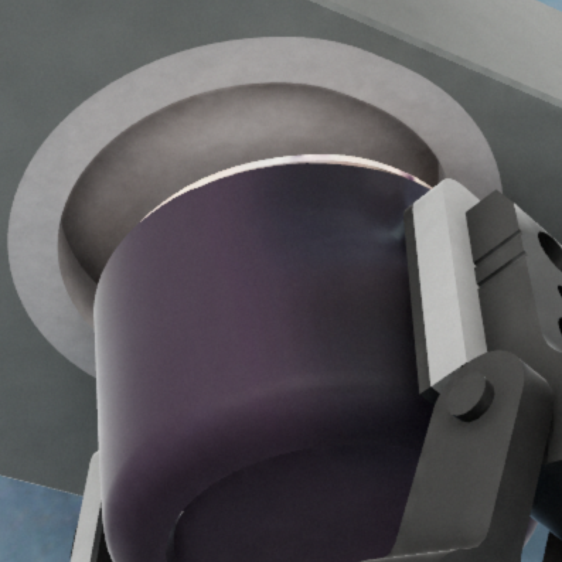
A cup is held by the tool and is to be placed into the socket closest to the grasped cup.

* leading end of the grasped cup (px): (292, 297)
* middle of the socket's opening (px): (257, 247)
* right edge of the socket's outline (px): (454, 214)
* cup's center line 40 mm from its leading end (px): (329, 525)
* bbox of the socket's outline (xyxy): [59, 83, 454, 381]
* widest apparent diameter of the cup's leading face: 382 px
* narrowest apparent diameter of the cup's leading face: 265 px
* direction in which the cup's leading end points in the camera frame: [-0.07, -0.69, 0.72]
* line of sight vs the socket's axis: 41.5°
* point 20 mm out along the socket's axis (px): (271, 339)
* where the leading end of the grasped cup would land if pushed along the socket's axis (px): (285, 257)
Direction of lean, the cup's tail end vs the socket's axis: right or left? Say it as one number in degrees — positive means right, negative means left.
-0.8
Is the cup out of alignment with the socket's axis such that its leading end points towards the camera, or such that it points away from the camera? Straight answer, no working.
towards
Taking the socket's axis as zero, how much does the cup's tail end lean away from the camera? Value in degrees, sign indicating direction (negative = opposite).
3.0
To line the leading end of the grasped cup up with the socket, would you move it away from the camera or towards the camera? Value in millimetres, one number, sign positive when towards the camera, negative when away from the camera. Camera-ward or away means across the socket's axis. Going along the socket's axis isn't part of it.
3.0
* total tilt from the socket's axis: 3.1°
